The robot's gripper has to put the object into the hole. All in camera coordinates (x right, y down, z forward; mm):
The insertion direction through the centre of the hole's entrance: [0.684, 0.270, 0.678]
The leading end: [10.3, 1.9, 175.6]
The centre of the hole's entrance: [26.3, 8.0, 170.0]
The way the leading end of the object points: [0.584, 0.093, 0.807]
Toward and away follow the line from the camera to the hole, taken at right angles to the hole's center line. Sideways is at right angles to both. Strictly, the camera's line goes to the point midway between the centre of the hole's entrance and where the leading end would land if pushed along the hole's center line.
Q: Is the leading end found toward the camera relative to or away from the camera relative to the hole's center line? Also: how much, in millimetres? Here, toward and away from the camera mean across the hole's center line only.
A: Away, 16 mm
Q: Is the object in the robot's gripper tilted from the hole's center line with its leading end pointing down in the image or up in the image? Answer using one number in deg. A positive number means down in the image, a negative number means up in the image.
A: -7
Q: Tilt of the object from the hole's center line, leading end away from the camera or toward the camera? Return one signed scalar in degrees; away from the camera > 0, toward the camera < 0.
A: 12
